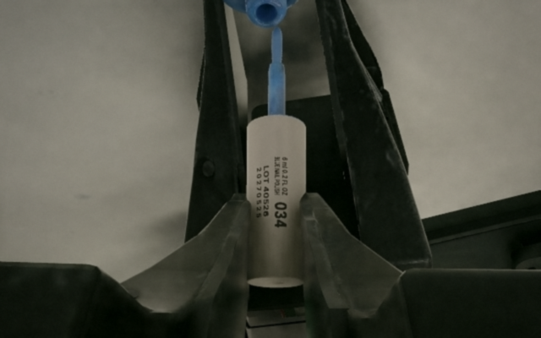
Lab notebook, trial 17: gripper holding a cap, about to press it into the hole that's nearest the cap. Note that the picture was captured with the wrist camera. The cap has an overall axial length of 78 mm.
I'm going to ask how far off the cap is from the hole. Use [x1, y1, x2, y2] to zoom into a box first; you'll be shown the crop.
[200, 0, 330, 130]
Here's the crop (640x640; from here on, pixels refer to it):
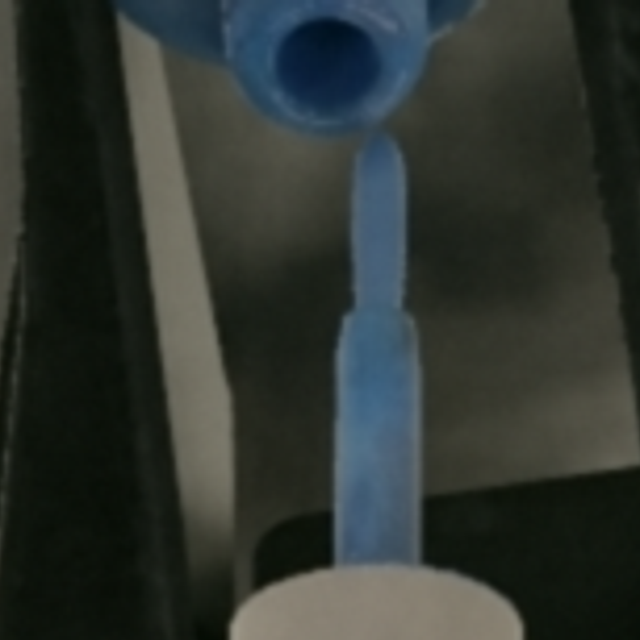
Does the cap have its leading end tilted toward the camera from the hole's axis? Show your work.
Leading end at (379, 138)
30 mm back along its center line: (376, 565)
If it were straight, that would be at (408, 452)
The difference has a component of 130.2 px away from the camera
At about 13.31 px/mm, that's 130.2 / 13.31 = 9.8 mm
Its back end leans asin(9.8 / 30) = 19° that way, so its leading end points toward the camera
Answer: yes
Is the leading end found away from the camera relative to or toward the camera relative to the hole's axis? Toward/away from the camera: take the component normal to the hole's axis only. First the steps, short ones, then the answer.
Leading end at (379, 138), hole at (327, 65)
Gap along the axis ≈ 2.1 mm
Pushed straight in, it lands at (377, 119)
Its miss has a component of 57.6 px away from the camera
Scale that way ≈ 13.97 px/mm
Offset = 57.6 / 13.97 = 4.1 mm
Answer: away
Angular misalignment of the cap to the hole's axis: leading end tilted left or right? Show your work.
Leading end at (379, 138)
30 mm back along its center line: (376, 565)
If it were straight, that would be at (408, 452)
The difference has a component of 40.0 px left
At about 17.82 px/mm, that's 40.0 / 17.82 = 2.2 mm
Its back end leans asin(2.2 / 30) = 4° that way, so its leading end points right
Answer: right
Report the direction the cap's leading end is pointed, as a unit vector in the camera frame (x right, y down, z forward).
[0.01, -0.93, 0.38]
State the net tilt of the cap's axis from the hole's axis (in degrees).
20°
